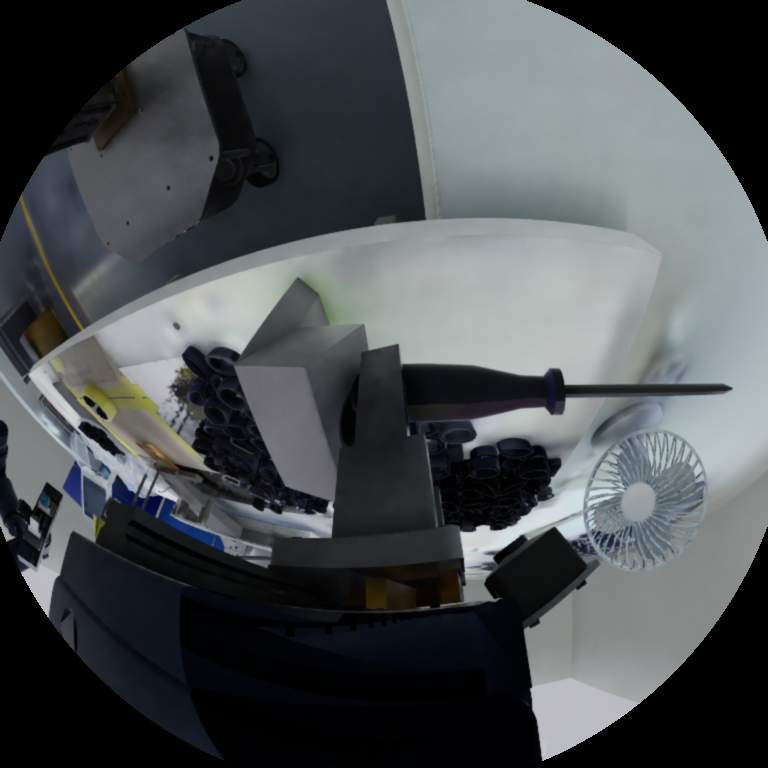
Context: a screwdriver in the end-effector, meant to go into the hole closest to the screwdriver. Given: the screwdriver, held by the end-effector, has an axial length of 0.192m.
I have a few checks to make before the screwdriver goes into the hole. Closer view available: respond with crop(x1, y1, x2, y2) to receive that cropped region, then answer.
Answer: crop(310, 270, 600, 560)
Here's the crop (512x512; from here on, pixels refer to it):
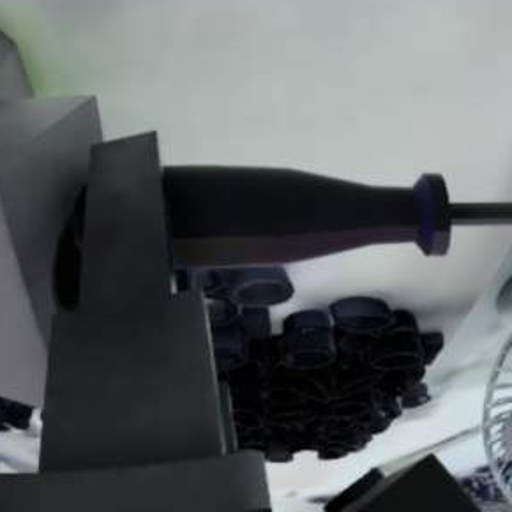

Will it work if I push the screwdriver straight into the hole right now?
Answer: No. Swing the screwdriver's back end 3 degrees toward the bottom of the picture, pivoting on its leading end. Shift the screwdriver 12.4 mm toward the bottom of the picture and 1.5 mm away from the viewer. Then slide it straight in.
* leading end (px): [90, 217]
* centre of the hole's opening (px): [84, 262]
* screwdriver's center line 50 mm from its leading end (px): [278, 217]
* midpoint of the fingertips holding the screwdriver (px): [143, 196]
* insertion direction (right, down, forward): [-0.92, -0.05, 0.38]
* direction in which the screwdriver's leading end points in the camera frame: [-0.92, 0.01, 0.40]
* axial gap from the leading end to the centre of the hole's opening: 1.3 mm
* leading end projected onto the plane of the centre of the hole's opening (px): [86, 217]
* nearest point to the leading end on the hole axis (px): [88, 263]
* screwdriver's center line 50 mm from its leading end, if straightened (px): [278, 230]
